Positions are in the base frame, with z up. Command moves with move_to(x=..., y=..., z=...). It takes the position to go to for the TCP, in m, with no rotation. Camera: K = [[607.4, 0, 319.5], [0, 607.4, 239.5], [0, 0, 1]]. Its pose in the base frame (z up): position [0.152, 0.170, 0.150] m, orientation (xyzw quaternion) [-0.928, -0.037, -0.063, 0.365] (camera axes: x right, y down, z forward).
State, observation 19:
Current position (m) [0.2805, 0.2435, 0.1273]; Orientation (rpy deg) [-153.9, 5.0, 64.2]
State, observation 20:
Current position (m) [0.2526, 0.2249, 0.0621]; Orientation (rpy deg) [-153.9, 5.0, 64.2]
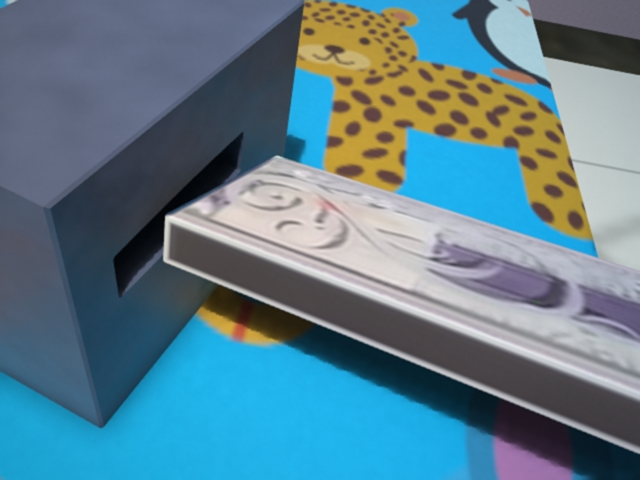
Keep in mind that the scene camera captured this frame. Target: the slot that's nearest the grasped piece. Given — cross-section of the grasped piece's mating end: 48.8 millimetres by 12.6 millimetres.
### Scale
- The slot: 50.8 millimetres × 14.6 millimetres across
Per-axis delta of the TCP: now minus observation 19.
[-0.0279, -0.0186, -0.0652]
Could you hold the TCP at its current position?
move_to(x=0.2526, y=0.2249, z=0.0621)
